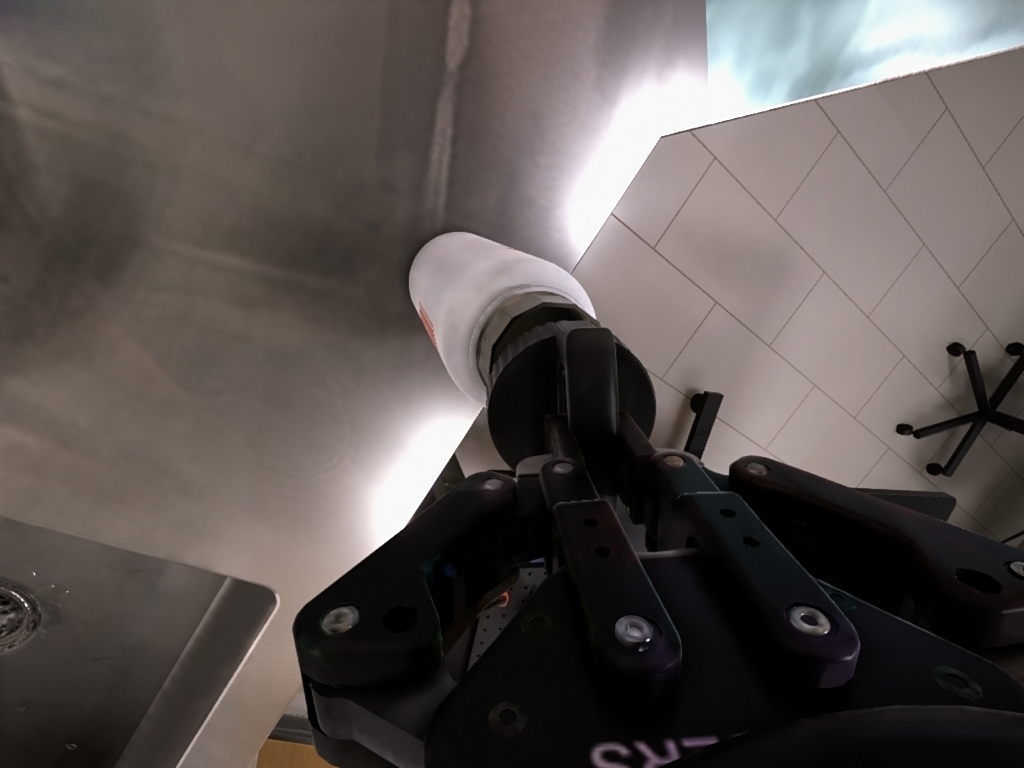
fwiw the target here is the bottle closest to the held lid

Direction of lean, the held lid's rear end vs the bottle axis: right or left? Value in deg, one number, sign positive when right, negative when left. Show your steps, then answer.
Leading end at (564, 397)
50 mm back along its center line: (586, 448)
If it were straight, that would be at (619, 451)
The difference has a component of 31.3 px left
At about 2.66 px/mm, that's 31.3 / 2.66 = 11.8 mm
Its rear end leans asin(11.8 / 50) = 14° that way, so its leading end points right
So: -14
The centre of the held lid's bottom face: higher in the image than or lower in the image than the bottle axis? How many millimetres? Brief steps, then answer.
Leading end at (564, 397), bottle at (550, 365)
Gap along the axis ≈ 25.7 mm
Pushed straight on, it lands at (544, 377)
Its miss has a component of 11.6 px down in the image
Scale that way ≈ 1.94 px/mm
Offset = 11.6 / 1.94 = 6.0 mm
So: Lower, 6.0 mm
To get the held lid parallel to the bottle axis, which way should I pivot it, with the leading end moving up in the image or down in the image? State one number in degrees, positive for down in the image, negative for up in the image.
-3
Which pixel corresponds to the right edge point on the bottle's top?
(608, 359)
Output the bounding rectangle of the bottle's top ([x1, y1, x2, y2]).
[488, 302, 607, 422]
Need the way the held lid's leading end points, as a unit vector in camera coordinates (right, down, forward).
[-0.05, -0.32, 0.95]
